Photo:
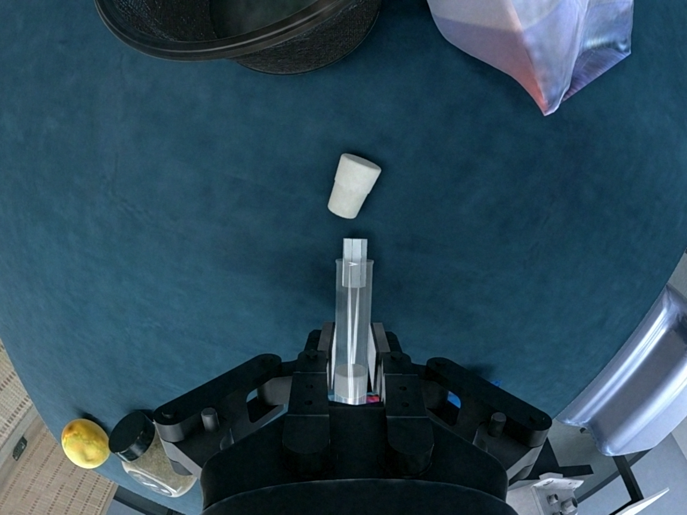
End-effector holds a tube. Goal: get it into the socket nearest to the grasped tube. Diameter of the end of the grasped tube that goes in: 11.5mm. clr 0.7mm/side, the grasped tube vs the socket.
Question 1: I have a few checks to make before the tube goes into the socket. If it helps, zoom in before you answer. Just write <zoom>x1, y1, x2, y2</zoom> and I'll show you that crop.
<zoom>290, 200, 430, 340</zoom>
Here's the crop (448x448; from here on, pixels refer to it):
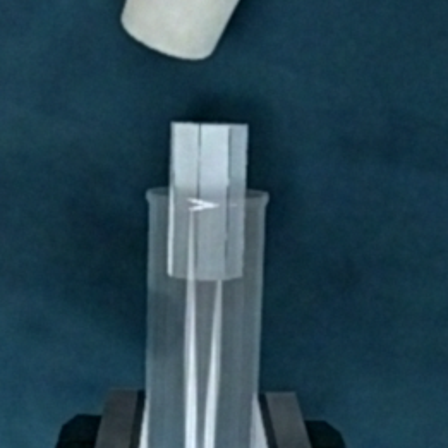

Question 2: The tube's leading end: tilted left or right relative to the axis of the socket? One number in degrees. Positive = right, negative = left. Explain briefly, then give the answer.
Leading end at x=209, y=123
30 mm back along its center line: x=204, y=307
If it were straight, that would be at x=145, y=270
The difference has a component of 64.3 px right
At about 5.92 px/mm, that's 64.3 / 5.92 = 10.9 mm
Its back end leans asin(10.9 / 30) = 21° that way, so its leading end points left
So: -21

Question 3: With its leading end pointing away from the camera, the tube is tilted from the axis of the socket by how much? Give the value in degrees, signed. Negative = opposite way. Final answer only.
21

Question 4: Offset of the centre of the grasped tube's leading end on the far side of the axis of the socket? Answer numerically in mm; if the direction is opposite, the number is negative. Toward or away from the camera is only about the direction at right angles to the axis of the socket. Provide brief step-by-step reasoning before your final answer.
Leading end at x=209, y=123, socket at x=165, y=37
Gap along the axis ≈ 11.8 mm
Pushed straight in, it lands at x=236, y=59
Its miss has a component of 7.0 px farther from the camera
Scale that way ≈ 2.06 px/mm
Offset = 7.0 / 2.06 = 3.4 mm
So: 3.4

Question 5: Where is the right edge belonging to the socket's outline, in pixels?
x=205, y=53

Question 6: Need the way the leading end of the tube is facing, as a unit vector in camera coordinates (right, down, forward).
[0.02, -1.00, -0.09]
